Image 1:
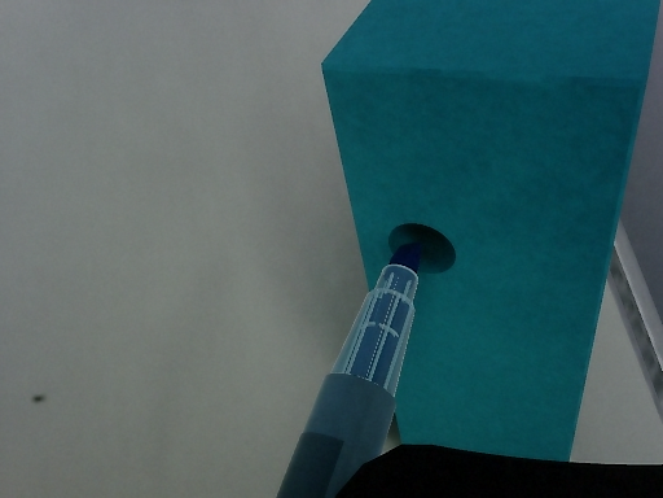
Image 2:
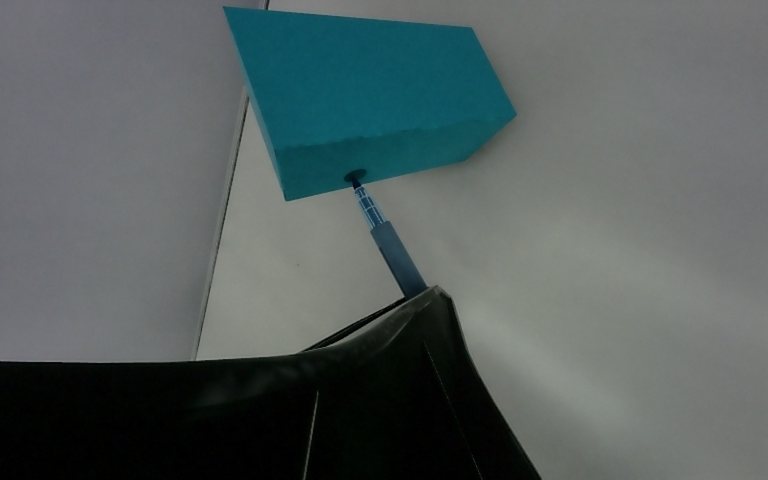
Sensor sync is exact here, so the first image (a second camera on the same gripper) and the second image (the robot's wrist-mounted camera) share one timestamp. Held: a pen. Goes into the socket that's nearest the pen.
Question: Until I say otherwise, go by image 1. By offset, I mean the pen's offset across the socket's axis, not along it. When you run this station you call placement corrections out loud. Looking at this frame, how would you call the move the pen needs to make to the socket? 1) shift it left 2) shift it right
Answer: 2
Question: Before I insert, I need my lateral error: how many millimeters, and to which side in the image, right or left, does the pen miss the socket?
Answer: 1.8 mm, left
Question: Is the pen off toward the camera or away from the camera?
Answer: toward the camera
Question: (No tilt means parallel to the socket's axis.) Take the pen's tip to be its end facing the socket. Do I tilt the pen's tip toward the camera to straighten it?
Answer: No.
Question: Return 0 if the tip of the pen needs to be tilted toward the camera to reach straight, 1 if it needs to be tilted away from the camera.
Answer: 1
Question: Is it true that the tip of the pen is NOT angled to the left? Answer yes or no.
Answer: no
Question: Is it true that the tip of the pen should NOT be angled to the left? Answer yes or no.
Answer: yes
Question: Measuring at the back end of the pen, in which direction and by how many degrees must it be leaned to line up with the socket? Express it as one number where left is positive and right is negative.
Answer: +4.4°
